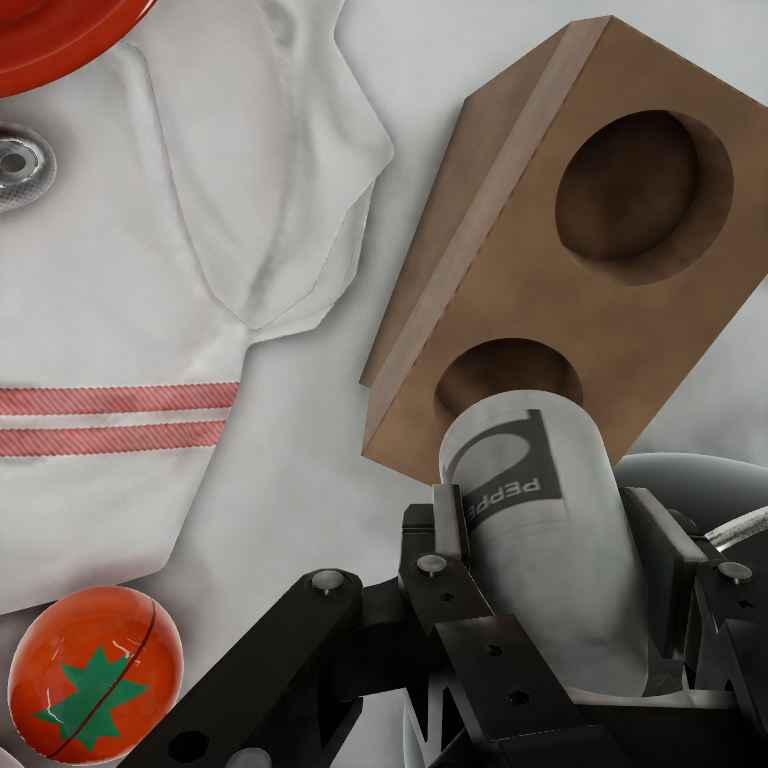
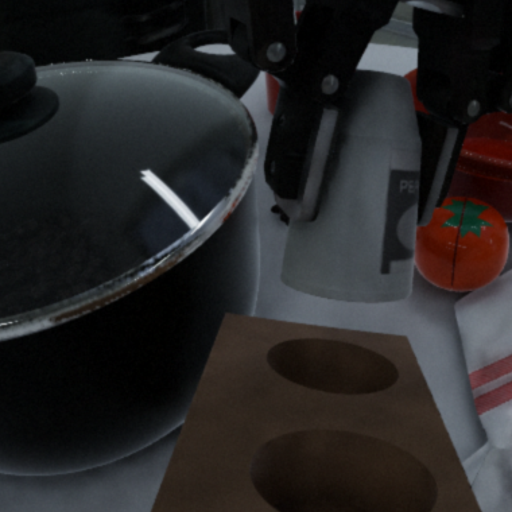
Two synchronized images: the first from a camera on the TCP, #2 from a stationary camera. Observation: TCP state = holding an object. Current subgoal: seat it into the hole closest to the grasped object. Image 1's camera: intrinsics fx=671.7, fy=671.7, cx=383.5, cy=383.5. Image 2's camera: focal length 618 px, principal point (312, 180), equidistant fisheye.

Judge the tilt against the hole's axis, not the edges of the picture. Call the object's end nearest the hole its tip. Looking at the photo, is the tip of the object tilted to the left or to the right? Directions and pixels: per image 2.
To the right.

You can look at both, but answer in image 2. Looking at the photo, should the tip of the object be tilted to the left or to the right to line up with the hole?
To the left.

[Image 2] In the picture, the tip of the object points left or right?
right

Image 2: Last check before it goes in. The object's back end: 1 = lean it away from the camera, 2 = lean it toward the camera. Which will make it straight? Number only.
2

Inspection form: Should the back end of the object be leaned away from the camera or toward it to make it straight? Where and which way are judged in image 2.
The back end should be leaned 2.8° toward the camera.
